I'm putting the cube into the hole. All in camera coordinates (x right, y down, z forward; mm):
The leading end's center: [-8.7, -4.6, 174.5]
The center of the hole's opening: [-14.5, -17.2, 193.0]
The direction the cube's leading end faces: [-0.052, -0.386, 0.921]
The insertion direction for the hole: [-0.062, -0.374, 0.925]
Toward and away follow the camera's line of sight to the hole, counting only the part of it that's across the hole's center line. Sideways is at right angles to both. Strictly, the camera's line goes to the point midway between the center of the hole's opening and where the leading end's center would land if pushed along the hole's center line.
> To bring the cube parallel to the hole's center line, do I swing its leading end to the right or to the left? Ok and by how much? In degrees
Left, 1°

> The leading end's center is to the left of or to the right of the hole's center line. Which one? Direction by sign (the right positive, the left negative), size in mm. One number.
4

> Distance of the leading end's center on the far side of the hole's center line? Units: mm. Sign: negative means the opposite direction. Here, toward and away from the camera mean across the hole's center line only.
5

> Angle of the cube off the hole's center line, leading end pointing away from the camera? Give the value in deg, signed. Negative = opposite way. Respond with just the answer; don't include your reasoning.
-1
